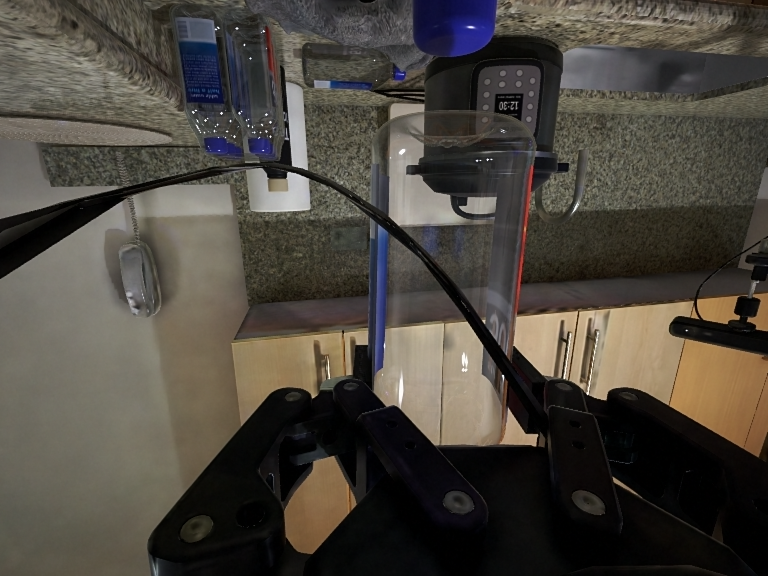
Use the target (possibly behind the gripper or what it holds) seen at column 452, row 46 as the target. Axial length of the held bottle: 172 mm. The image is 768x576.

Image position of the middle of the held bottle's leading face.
(449, 125)
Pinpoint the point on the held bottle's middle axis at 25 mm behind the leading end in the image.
(445, 189)
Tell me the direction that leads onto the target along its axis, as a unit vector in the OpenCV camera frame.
[-0.01, -0.96, -0.28]
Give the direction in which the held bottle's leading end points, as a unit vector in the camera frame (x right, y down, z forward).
[0.03, -0.98, -0.21]
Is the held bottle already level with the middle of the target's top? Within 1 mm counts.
No
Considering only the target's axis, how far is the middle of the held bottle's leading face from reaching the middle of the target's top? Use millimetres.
28.1 mm
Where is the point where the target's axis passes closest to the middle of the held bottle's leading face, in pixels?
(449, 125)
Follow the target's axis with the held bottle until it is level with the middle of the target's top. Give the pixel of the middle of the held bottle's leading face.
(452, 45)
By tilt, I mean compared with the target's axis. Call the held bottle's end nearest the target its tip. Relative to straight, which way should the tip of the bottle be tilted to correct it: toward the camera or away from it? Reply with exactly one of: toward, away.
toward
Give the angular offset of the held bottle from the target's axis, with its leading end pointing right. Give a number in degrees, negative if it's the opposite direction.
1
